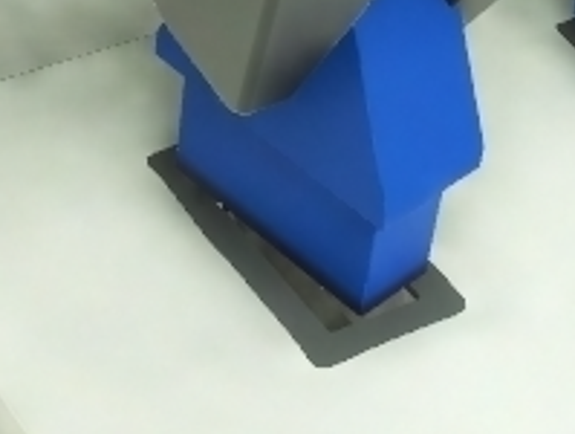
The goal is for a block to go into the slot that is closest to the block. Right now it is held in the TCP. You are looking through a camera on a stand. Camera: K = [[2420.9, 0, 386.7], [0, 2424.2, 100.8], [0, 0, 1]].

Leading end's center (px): [299, 218]
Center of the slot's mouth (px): [301, 229]
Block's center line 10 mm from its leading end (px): [315, 112]
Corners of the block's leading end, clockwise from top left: [174, 166], [242, 126], [427, 272], [360, 317]
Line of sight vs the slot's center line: 49°
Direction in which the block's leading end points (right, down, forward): [-0.13, 0.73, 0.67]
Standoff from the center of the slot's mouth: 1 mm
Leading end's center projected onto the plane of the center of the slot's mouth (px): [298, 231]
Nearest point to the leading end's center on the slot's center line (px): [302, 217]
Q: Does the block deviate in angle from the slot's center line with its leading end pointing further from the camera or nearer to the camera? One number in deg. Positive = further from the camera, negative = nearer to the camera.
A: +4
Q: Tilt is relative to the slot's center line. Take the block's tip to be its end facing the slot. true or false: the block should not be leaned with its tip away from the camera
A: true
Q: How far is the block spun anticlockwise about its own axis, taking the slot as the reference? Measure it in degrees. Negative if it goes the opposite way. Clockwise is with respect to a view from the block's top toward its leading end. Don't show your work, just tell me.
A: +14
